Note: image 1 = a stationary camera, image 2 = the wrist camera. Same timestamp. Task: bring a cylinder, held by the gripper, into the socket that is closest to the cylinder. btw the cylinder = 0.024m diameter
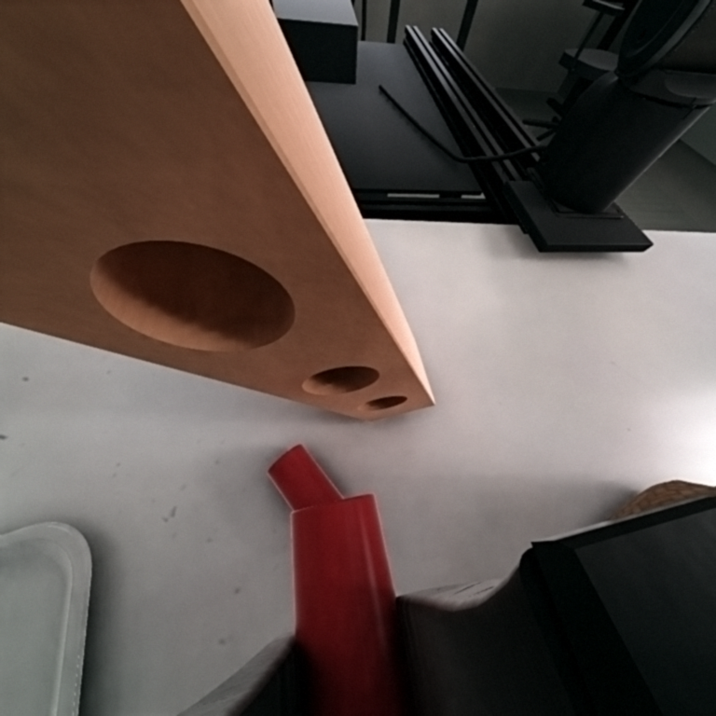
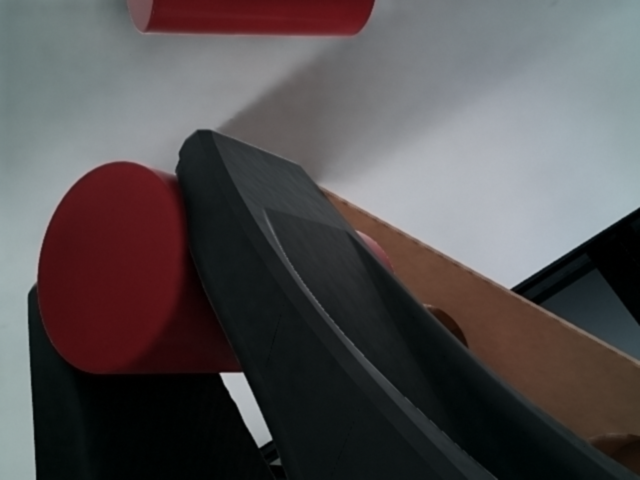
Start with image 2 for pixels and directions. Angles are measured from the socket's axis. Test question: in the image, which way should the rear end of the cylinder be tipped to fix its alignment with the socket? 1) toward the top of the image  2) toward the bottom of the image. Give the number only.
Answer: 1

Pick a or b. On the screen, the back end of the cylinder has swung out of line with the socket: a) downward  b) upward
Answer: a

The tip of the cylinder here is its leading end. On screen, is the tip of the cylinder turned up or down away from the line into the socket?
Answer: up

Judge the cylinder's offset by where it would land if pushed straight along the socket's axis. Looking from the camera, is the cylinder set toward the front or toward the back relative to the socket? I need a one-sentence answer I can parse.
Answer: It is set toward the front.

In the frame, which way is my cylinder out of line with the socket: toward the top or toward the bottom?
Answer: top

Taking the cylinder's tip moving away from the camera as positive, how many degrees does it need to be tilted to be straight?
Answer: -4°

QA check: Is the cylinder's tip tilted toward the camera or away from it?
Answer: The tip is tilted 4° away from the camera.

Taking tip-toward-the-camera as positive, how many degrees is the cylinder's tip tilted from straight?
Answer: -4 degrees
